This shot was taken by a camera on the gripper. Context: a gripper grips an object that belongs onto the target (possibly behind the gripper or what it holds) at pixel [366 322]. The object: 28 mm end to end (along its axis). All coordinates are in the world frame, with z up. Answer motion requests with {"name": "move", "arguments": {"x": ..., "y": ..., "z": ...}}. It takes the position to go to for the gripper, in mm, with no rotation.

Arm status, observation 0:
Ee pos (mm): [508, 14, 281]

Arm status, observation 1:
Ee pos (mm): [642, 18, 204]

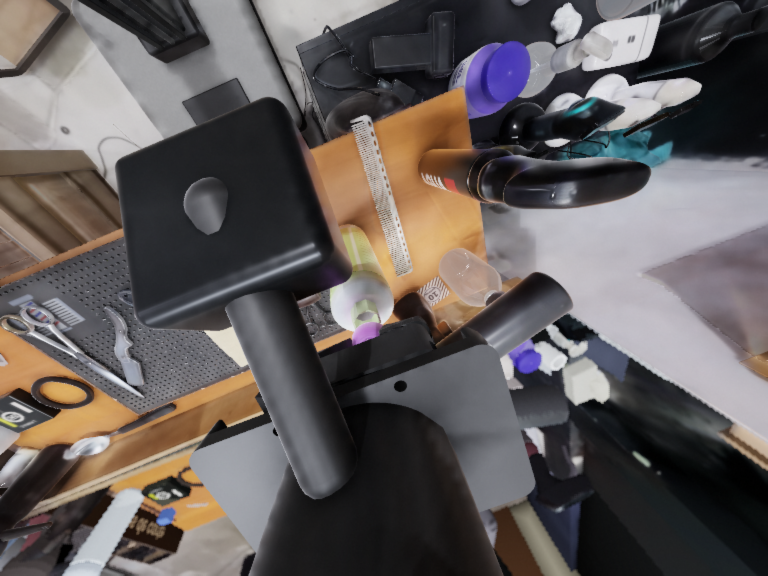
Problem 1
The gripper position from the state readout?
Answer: [642, 18, 204]
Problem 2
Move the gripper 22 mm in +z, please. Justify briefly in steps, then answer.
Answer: Now at [642, 18, 204]
Move by [0, 0, 22]
x: 642 + 0 = 642
y: 18 + 0 = 18
z: 204 + 22 = 226
Answer: {"name": "move", "arguments": {"x": 642, "y": 18, "z": 226}}
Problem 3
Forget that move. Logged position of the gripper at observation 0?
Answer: [508, 14, 281]
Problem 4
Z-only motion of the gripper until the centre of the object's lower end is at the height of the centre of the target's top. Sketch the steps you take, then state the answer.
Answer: Now at [642, 18, 204]
Move by [0, 0, -6]
x: 642 + 0 = 642
y: 18 + 0 = 18
z: 204 - 6 = 198
Answer: {"name": "move", "arguments": {"x": 642, "y": 18, "z": 198}}
